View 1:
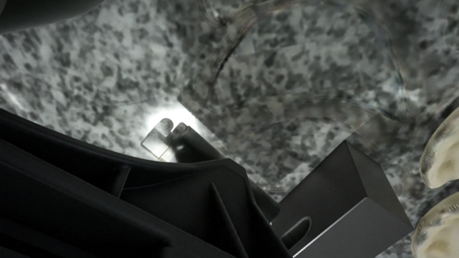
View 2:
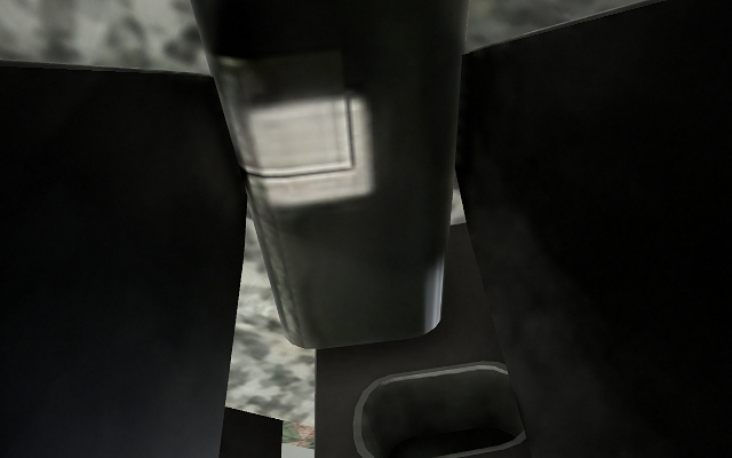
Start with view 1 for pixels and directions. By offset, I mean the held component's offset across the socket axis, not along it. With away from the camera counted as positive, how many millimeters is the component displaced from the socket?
15 mm
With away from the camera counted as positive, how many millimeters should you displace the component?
-15 mm
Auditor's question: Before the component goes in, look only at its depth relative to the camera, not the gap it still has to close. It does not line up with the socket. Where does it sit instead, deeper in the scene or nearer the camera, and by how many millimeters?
Deeper in the scene, 15 mm
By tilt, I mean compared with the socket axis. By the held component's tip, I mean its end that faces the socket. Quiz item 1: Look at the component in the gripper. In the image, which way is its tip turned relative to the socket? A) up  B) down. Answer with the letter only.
B
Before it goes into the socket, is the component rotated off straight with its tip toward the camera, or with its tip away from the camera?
It's rotated with its tip away from the camera.
